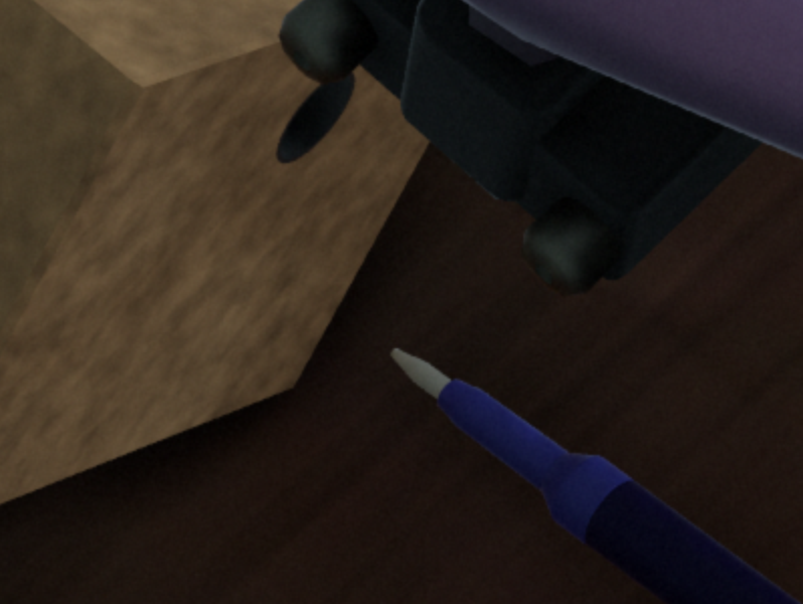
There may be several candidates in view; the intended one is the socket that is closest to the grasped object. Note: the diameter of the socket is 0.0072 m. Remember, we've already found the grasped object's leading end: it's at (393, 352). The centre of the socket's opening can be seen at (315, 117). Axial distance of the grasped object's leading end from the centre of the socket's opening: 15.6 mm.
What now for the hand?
Swing the grasped object's rear end 3 deg toward the bottom of the picture and 7 deg to the far side, pivoting on its leading end. Move the grasped object 9.1 mm toward the top of the picture and 1.6 mm to the far side. Then push it straight in.
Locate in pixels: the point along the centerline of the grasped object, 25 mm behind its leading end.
(667, 555)
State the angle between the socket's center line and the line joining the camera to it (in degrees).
70 deg
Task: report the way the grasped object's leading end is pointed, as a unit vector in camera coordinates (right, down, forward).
[-0.71, -0.51, 0.49]
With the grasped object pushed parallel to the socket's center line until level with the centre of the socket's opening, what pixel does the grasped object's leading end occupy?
(226, 214)
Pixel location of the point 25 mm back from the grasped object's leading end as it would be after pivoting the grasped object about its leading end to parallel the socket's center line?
(668, 578)
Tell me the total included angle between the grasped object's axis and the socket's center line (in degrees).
7 deg
